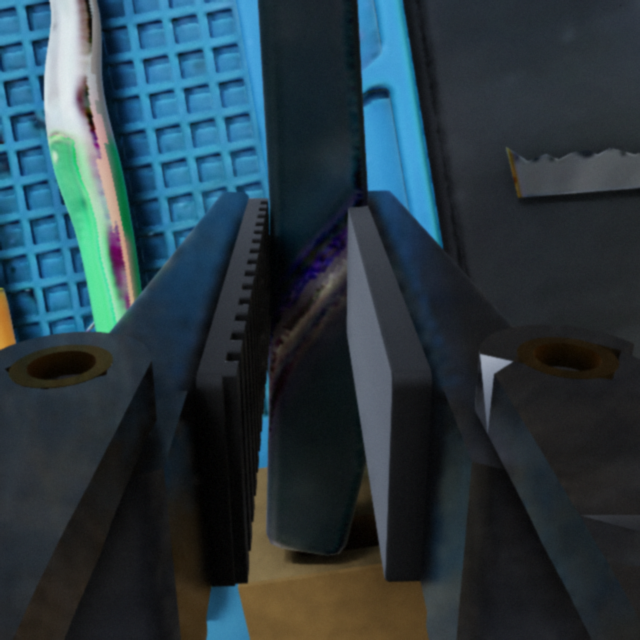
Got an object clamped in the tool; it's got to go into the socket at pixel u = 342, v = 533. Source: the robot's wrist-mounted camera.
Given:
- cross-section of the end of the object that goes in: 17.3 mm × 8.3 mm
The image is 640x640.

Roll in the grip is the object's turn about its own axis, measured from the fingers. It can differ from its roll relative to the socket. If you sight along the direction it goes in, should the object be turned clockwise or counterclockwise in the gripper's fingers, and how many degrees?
Counterclockwise, 2 degrees
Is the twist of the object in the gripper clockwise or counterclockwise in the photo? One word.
clockwise
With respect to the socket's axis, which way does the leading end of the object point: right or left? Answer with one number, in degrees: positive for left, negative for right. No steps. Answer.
8
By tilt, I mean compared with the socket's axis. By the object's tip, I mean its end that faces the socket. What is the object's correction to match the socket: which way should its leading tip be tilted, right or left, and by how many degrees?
Right, 8 degrees
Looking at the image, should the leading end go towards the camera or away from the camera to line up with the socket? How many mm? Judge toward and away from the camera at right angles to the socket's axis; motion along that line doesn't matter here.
5 mm away
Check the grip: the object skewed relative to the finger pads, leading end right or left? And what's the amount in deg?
1° right
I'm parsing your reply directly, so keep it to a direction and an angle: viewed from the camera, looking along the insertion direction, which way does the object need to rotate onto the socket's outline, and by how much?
counterclockwise 3°
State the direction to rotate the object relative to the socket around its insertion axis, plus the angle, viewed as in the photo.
counterclockwise, 3°
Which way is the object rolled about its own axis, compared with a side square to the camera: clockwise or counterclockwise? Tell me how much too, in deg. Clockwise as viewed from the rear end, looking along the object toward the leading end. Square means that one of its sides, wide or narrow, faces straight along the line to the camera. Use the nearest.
2° clockwise
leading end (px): (314, 545)
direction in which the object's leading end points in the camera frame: [0.01, 0.94, 0.35]
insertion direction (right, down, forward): [0.15, 0.92, 0.36]
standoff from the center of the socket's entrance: 3 mm
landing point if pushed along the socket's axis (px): (317, 557)
